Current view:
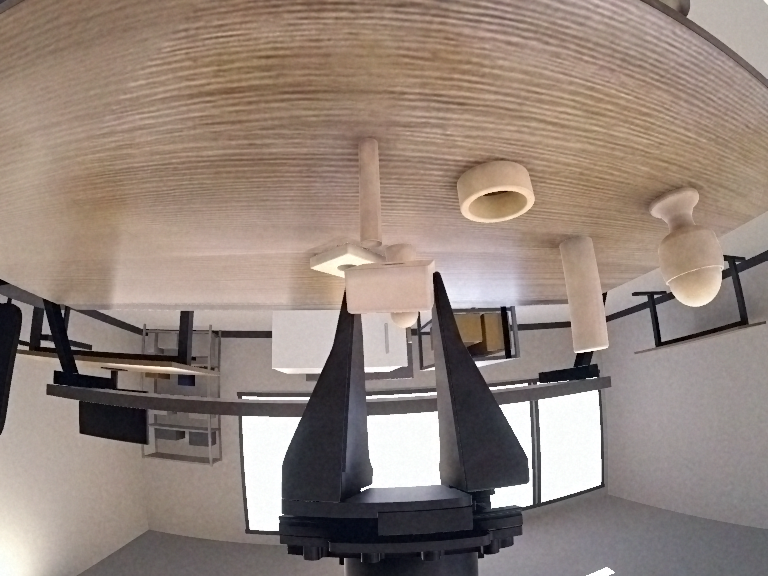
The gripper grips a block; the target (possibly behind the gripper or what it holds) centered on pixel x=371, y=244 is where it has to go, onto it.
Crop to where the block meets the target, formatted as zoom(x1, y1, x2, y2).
zoom(300, 170, 460, 330)
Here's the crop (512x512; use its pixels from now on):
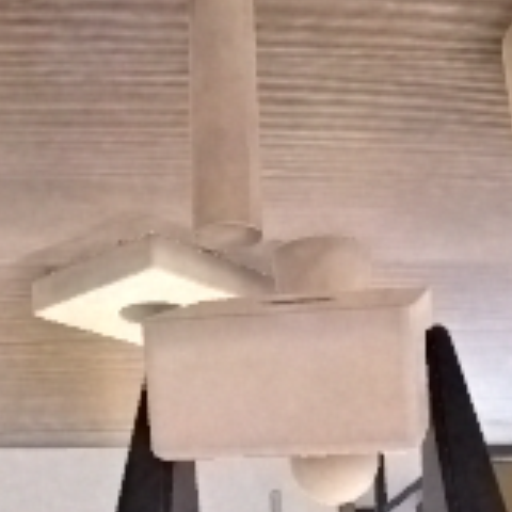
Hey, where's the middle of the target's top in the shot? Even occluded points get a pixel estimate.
[228, 239]
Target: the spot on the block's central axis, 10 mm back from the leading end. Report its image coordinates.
[301, 385]
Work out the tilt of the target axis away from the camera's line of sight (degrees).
67 degrees
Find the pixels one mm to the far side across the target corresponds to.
3.2
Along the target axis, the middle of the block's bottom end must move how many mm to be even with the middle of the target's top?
9.3 mm
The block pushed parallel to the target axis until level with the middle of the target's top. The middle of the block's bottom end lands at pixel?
[291, 228]
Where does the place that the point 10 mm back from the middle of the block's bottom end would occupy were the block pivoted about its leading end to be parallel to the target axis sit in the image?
[299, 383]
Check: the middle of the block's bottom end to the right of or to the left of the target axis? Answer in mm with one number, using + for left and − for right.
-7.7
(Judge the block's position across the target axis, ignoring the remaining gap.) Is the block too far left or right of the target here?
right
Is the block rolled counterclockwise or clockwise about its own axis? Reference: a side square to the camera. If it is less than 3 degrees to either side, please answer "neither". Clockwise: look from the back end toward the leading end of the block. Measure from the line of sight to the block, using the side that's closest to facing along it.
Counterclockwise
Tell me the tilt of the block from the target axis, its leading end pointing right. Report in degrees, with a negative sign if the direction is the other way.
-2
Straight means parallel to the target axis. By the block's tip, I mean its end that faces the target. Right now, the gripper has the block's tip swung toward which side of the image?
Left
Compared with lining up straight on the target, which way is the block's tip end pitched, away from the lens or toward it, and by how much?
Toward the lens, 23°
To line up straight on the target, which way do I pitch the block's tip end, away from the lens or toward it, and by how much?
Away from the lens, 23°
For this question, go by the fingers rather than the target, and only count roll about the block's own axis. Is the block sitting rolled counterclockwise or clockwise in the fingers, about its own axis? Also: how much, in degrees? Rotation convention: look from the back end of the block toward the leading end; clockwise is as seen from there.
Counterclockwise, 9 degrees
